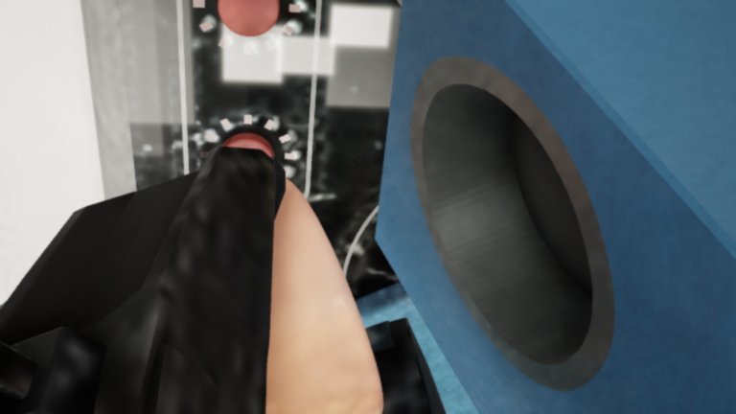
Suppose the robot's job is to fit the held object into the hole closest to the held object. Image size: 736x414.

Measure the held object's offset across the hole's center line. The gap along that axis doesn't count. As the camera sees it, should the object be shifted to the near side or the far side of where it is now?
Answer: the near side
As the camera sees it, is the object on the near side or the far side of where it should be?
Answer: the far side
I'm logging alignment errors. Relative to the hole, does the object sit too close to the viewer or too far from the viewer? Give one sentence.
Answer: It sits too far from the viewer.
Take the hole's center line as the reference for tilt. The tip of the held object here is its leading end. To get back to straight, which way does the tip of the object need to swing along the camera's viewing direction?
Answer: Away from the camera
